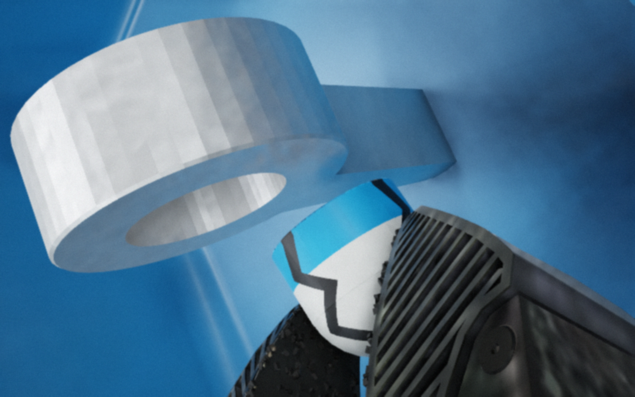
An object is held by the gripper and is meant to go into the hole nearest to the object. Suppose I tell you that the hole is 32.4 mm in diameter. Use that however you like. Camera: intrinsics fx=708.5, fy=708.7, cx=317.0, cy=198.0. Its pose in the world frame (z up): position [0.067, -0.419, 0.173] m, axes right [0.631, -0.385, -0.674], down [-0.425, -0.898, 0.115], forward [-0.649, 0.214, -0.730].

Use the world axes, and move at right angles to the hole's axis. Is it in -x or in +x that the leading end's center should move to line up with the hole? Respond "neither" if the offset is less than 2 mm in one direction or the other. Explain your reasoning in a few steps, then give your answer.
Move right ≈ -21.2 mm, along [0.70, 0.00, -0.72]
Move away from the camera ≈ 2.0 mm, along [-0.72, 0.00, -0.70]
x: -21.2 × 0.7 + 2.0 × -0.72 = -16.3 mm
So: -x
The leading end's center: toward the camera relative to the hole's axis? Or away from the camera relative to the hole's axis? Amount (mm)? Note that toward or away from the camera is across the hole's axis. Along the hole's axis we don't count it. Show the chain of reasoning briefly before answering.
Leading end at (332, 220), hole at (208, 211)
Gap along the axis ≈ 11.3 mm
Pushed straight in, it lands at (309, 167)
Its miss has a component of 2.6 px toward the camera
Scale that way ≈ 1.34 px/mm
Offset = 2.6 / 1.34 = 1.9 mm
So: 1.9 mm toward
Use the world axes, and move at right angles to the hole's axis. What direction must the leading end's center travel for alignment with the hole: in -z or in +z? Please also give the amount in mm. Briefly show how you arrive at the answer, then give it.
Move right ≈ -21.2 mm, along [0.70, 0.00, -0.72]
Move away from the camera ≈ 2.0 mm, along [-0.72, 0.00, -0.70]
z: -21.2 × -0.72 + 2.0 × -0.7 = 13.9 mm
So: 13.9 mm +z
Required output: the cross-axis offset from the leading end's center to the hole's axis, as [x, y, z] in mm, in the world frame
[-16.2, 0.0, 13.9]
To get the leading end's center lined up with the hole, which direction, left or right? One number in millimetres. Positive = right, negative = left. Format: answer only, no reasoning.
-21.2
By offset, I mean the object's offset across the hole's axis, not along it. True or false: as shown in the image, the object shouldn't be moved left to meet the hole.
False
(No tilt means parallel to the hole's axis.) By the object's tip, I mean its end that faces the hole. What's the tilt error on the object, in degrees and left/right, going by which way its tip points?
10° left
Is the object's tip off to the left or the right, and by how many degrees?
The left, 10°
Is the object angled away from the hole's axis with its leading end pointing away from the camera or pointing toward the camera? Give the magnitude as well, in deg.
4° away
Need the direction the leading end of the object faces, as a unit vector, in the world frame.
[-0.17, 0.98, 0.07]
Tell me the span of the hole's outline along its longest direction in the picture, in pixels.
172
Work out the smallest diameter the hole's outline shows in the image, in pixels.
43
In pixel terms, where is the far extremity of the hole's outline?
(220, 227)
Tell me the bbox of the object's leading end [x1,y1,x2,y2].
[271, 177, 392, 261]
